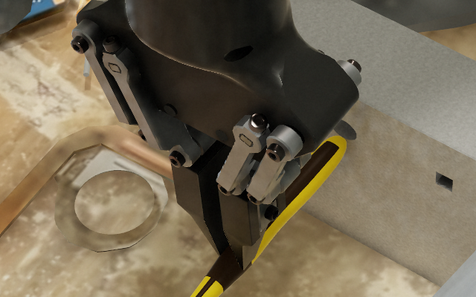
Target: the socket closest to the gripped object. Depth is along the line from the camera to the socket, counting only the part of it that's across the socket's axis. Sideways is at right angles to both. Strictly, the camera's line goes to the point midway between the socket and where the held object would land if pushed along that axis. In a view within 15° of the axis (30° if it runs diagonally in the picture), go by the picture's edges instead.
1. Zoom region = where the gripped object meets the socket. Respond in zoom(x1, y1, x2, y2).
zoom(270, 70, 400, 200)
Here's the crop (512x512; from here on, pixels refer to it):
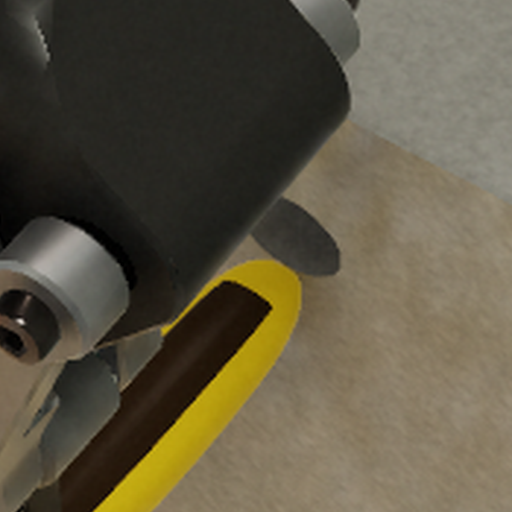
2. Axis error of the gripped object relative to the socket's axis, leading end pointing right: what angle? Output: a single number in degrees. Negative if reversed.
0
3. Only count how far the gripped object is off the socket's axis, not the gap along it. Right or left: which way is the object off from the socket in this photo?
It's off to the right.
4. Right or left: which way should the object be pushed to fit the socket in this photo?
It should be pushed to the left.
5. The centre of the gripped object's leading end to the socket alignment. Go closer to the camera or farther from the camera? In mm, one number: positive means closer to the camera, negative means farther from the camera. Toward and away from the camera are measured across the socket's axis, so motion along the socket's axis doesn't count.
4.6
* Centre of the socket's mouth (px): [288, 233]
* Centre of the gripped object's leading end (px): [283, 272]
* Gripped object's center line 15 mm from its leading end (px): [193, 374]
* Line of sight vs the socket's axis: 59°
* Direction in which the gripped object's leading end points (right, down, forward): [0.60, -0.66, 0.45]
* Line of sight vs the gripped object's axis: 61°
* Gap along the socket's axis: 0.9 mm
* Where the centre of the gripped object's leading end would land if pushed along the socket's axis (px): [288, 266]
